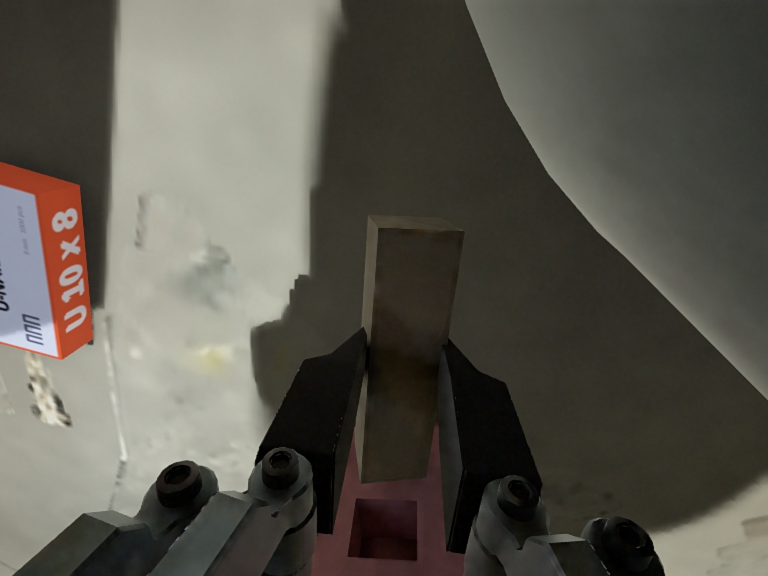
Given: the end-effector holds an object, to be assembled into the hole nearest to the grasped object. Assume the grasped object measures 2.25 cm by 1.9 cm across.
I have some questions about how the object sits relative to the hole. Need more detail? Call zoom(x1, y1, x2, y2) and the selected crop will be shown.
zoom(180, 126, 630, 576)
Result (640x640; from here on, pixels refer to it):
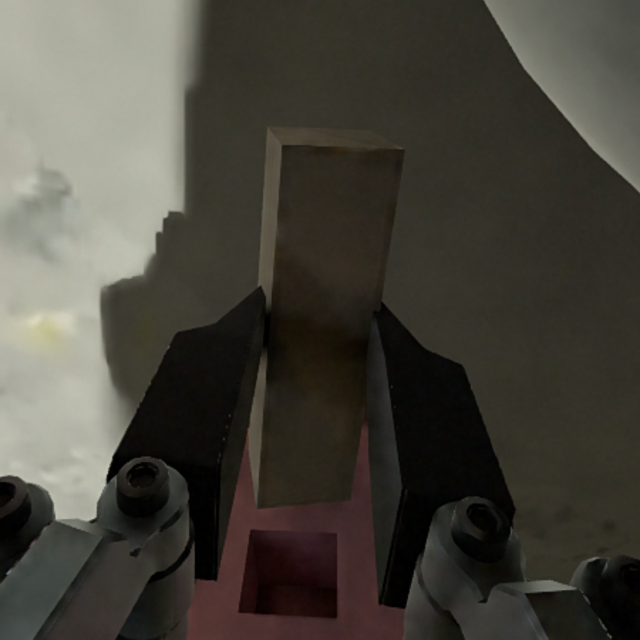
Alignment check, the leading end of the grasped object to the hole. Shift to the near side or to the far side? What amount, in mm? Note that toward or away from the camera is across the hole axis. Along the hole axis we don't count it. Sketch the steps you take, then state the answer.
Leading end at (296,473), hole at (290,570)
Gap along the axis ≈ 35.3 mm
Pushed straight in, it lands at (303,557)
Its miss has a component of 11.3 px to the far side
Scale that way ≈ 3.72 px/mm
Offset = 11.3 / 3.72 = 3.0 mm
Final answer: Near side, 3.0 mm
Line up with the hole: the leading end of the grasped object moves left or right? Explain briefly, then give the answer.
Leading end at (296,473), hole at (290,570)
Gap along the axis ≈ 35.3 mm
Pushed straight in, it lands at (303,557)
Its miss has a component of 13.8 px right
Scale that way ≈ 3.61 px/mm
Offset = 13.8 / 3.61 = 3.8 mm
Final answer: Left
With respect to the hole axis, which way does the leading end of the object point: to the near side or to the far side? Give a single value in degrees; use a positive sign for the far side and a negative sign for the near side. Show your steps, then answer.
If it were straight, the object would be seen about 37° from end-on
It's seen about 44° from end-on
Its rear end leans 44 - 37 = 7° to the far side, so its leading end points to the near side
Final answer: -7
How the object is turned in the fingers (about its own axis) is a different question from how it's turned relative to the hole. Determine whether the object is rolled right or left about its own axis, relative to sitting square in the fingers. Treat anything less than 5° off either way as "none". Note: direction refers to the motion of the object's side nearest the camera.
Right
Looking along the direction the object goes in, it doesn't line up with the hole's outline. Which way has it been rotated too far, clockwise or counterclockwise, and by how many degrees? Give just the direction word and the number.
counterclockwise 14
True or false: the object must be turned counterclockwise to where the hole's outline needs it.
False
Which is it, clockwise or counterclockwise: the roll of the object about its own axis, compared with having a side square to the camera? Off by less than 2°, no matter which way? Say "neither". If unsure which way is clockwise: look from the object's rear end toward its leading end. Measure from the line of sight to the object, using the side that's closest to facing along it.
Counterclockwise
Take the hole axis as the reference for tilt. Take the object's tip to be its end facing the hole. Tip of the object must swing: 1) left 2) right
2
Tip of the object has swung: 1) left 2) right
1
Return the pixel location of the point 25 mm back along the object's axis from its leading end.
(305,390)
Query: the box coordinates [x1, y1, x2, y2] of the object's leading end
[248, 442, 351, 510]
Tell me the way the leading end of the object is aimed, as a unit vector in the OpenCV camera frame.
[-0.08, 0.93, 0.35]
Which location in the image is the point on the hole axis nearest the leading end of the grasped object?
(282,485)
